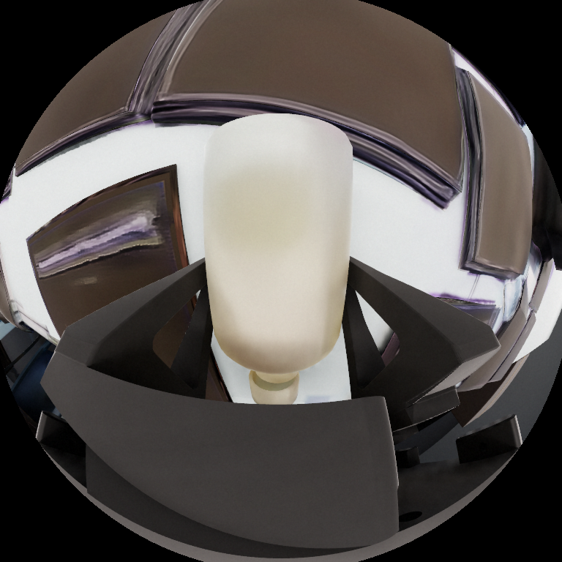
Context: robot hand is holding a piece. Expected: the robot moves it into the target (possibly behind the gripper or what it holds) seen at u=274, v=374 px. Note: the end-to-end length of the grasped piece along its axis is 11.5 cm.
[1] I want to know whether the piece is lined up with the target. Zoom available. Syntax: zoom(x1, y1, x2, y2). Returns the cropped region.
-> zoom(160, 220, 390, 450)
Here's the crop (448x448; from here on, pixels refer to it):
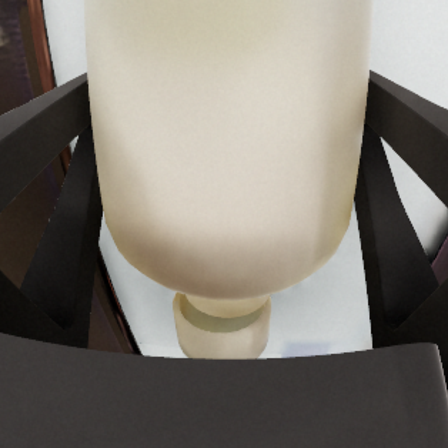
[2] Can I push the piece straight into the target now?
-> No. Shift the piece 1.8 mm left. Then slide it straight in.
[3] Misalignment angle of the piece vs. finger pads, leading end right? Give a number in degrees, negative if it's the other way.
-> -1
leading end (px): [227, 286]
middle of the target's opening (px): [221, 299]
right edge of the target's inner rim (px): [265, 298]
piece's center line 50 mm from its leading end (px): [228, 129]
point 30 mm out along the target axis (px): [219, 222]
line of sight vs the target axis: 43°
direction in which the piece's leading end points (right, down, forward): [-0.01, 0.94, 0.34]
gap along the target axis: 6.0 mm
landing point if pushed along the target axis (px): [227, 299]
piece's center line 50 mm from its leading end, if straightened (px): [225, 131]
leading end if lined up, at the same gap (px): [221, 286]
